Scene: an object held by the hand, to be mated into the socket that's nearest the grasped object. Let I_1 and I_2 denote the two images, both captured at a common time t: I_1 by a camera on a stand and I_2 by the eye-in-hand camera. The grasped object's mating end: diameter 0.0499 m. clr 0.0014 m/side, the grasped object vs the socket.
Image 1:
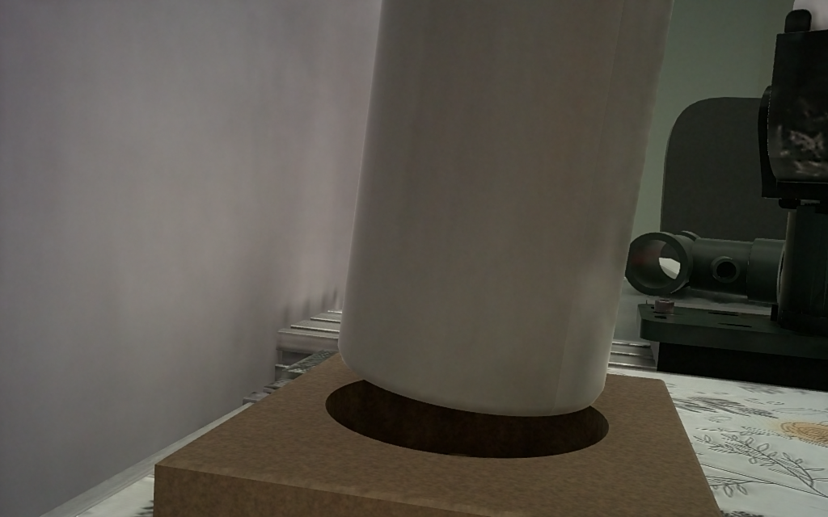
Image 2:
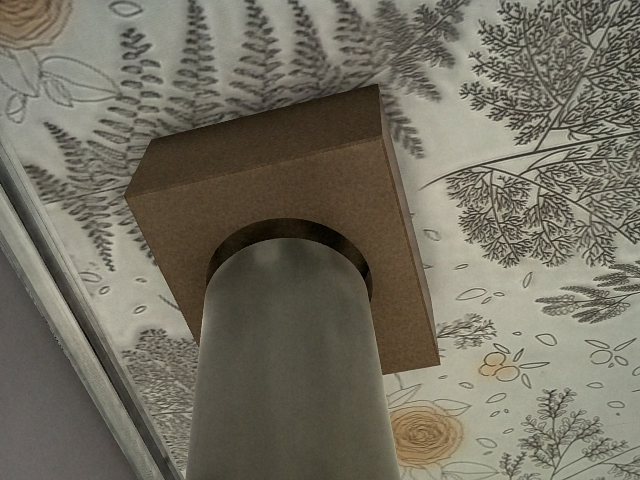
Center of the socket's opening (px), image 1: (465, 408)
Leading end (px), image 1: (468, 368)
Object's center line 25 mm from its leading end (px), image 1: (488, 239)
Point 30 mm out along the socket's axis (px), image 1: (476, 250)
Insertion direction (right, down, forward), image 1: [-0.06, 0.99, 0.09]
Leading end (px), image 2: (286, 301)
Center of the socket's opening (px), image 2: (289, 288)
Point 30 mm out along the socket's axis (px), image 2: (282, 353)
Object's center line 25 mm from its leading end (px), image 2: (288, 359)
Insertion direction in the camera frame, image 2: [0.03, -0.56, 0.82]
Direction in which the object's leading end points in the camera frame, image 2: [-0.06, -0.57, 0.82]
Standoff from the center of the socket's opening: 7 mm
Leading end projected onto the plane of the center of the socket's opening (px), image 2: (288, 286)
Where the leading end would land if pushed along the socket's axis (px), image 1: (465, 407)
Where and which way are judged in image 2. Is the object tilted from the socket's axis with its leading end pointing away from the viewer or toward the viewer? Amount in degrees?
0 degrees
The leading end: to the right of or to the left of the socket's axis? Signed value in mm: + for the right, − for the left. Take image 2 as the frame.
0
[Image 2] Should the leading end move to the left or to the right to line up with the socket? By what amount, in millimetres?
0 mm
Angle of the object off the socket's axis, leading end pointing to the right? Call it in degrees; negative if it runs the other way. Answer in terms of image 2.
-5
